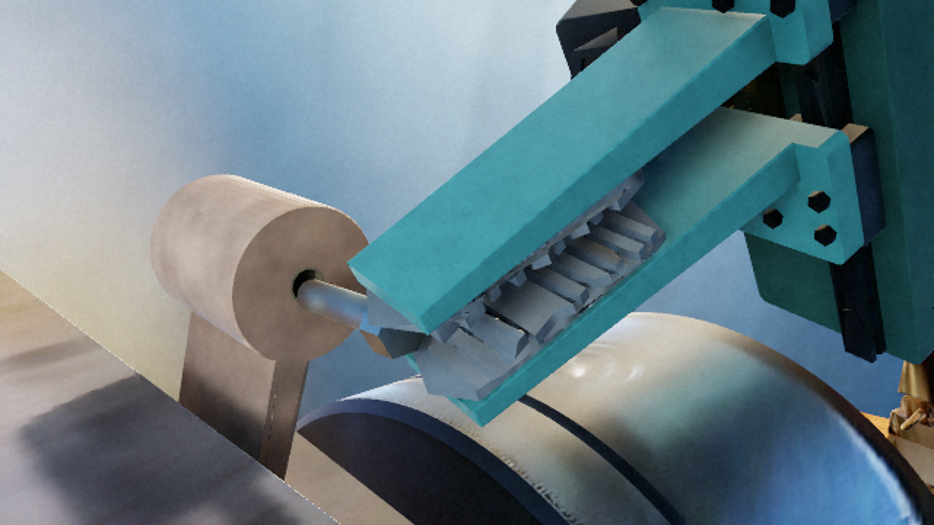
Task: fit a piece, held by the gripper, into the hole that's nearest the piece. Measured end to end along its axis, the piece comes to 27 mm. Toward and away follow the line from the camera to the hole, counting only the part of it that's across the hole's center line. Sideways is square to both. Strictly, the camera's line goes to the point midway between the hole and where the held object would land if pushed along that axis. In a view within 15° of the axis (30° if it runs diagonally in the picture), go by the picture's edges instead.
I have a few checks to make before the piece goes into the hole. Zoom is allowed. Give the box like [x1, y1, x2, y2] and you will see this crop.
[260, 220, 420, 380]
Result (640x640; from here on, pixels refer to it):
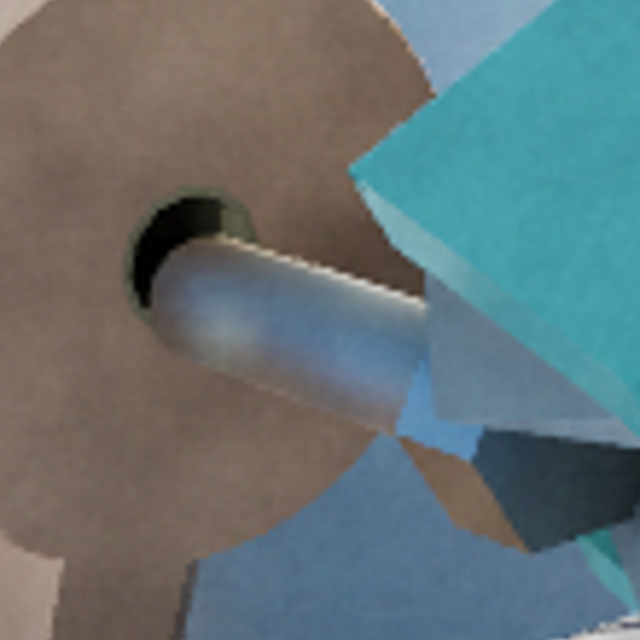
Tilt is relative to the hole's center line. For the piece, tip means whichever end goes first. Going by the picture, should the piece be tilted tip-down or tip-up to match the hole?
tip-up
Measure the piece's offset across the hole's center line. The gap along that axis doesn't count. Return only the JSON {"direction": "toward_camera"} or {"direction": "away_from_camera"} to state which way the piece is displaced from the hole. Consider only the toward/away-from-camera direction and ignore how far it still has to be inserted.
{"direction": "toward_camera"}
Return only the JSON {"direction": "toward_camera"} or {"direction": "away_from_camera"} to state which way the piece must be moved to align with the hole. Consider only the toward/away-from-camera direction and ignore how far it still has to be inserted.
{"direction": "away_from_camera"}
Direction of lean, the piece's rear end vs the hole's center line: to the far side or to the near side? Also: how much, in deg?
far side, 2 degrees
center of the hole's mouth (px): (191, 261)
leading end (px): (202, 297)
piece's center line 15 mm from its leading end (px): (398, 364)
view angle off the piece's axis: 37 degrees
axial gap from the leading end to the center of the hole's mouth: 0.58 cm
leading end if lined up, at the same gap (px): (253, 290)
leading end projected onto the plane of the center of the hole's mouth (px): (140, 267)
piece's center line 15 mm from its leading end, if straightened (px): (380, 385)
